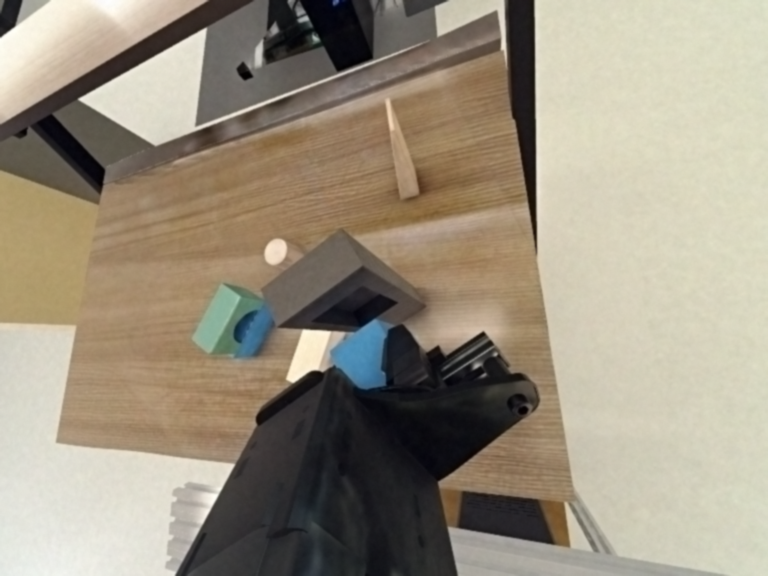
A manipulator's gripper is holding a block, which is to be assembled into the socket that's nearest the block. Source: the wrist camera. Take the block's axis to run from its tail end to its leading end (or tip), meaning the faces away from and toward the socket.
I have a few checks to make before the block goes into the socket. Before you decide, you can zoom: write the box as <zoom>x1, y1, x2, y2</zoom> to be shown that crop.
<zoom>280, 230, 440, 390</zoom>
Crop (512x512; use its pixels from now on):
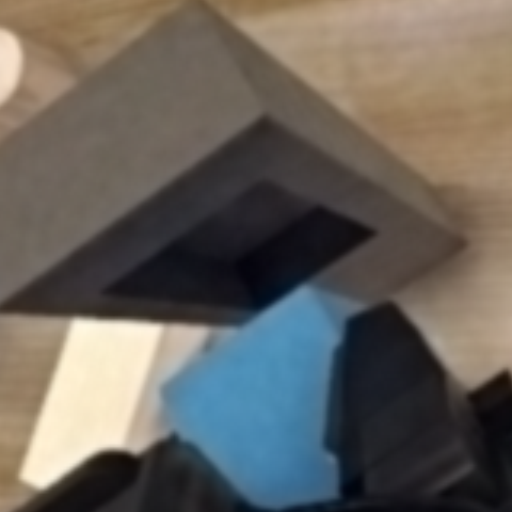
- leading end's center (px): (308, 349)
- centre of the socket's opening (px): (261, 258)
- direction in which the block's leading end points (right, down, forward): [-0.48, -0.78, 0.40]
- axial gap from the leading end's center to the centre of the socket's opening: 1.94 cm
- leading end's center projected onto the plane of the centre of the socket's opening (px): (258, 259)
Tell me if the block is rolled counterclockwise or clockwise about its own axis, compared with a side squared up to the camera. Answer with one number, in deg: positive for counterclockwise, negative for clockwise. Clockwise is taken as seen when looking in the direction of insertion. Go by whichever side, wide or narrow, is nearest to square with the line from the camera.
18
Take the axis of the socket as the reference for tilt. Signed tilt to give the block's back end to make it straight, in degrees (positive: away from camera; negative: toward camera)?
+5°
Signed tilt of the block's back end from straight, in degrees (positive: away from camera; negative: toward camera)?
-5°
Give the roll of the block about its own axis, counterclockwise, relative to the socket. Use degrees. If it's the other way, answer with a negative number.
0
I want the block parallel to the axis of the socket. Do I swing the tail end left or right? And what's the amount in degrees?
0°
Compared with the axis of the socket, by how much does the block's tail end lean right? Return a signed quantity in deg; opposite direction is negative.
0
